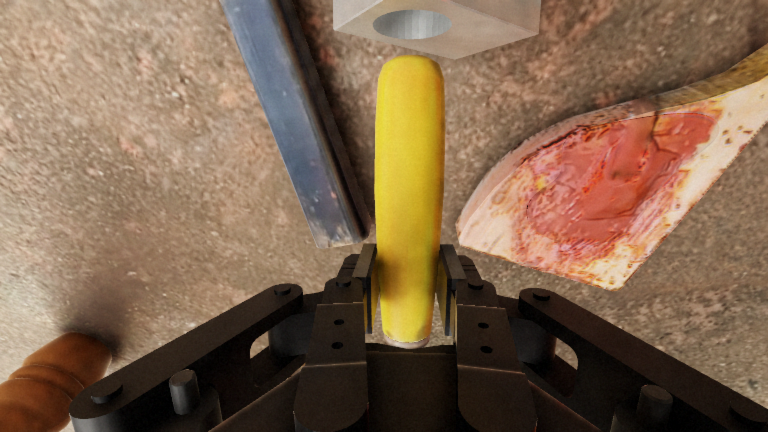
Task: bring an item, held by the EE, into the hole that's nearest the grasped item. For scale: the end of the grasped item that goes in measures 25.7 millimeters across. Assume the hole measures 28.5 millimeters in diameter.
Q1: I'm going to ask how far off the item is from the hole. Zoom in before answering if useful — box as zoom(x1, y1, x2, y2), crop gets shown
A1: zoom(200, 0, 580, 380)
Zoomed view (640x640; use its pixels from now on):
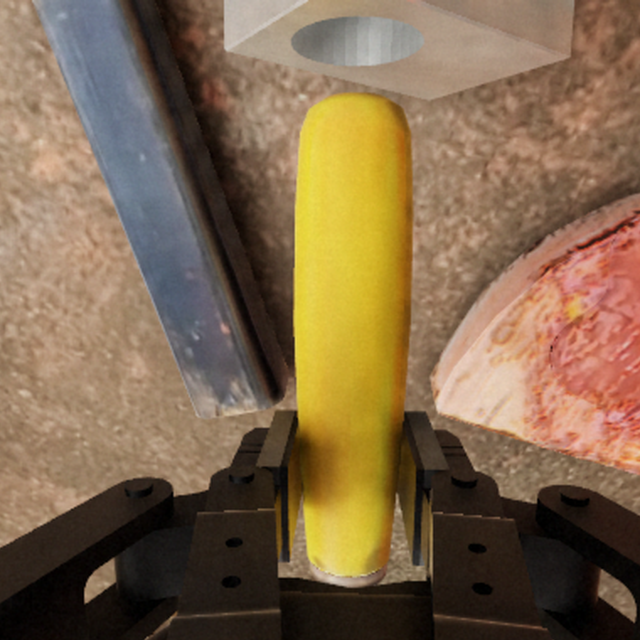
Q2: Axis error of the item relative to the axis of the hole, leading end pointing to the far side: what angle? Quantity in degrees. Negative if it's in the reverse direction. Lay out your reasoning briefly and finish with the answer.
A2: If it were straight, the item would be seen about 75° from end-on
It's seen about 78° from end-on
Its tail end leans 78 - 75 = 3° to the far side, so its leading end points to the near side
Final answer: -3
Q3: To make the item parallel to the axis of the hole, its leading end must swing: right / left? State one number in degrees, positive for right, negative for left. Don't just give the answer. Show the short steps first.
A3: Leading end at (355, 97)
50 mm back along its center line: (352, 321)
If it were straight, that would be at (350, 322)
The difference has a component of 1.6 px right
At about 4.23 px/mm, that's 1.6 / 4.23 = 0.4 mm
Its tail end leans asin(0.4 / 50) = 0° that way
Final answer: 0
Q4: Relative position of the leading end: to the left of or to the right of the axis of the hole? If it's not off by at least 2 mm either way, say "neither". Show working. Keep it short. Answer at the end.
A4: Leading end at (355, 97), hole at (356, 43)
Gap along the axis ≈ 10.4 mm
Pushed straight in, it lands at (357, 47)
Its miss has a component of 0.3 px right
Scale that way ≈ 4.61 px/mm
Offset = 0.3 / 4.61 = 0.1 mm
Final answer: neither
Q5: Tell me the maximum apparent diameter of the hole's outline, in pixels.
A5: 133
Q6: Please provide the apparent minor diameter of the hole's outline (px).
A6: 50
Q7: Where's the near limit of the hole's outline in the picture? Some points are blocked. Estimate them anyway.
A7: (357, 16)
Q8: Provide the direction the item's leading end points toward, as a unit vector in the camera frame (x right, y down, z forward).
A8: [0.00, -0.98, -0.21]
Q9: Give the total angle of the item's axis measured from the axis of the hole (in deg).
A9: 3
